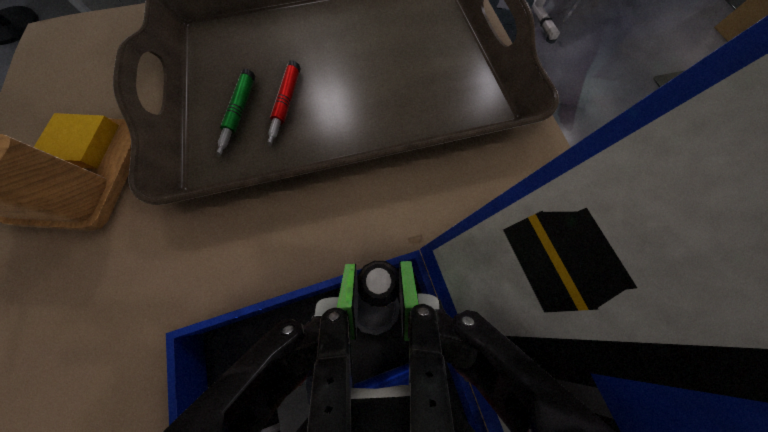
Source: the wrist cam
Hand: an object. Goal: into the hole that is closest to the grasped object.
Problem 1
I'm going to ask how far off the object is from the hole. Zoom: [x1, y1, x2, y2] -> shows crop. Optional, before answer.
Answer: [290, 200, 450, 360]
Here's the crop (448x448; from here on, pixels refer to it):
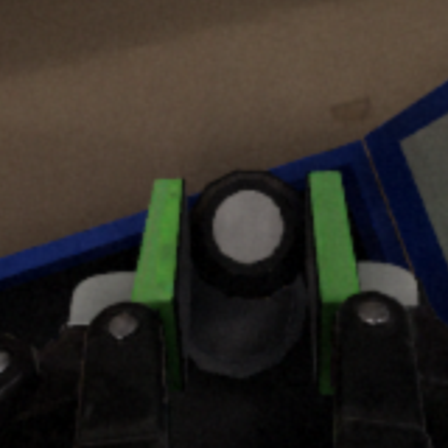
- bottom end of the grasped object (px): [250, 239]
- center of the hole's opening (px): [236, 300]
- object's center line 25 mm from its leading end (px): [248, 226]
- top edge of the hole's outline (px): [237, 239]
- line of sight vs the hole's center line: 3.1 deg
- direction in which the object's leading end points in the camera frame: [0.00, 0.38, 0.93]
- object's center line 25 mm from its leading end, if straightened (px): [247, 233]
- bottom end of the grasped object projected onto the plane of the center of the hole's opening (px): [252, 244]
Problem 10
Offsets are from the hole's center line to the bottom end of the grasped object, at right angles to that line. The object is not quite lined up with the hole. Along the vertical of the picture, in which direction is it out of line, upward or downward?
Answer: Upward
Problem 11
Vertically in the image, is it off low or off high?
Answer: High
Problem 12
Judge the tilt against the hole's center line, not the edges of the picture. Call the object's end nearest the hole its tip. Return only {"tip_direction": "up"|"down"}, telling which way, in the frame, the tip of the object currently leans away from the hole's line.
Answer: {"tip_direction": "down"}
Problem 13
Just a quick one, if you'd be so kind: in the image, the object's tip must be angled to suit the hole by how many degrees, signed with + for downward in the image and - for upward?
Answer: -3.4°
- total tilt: 3.5 deg
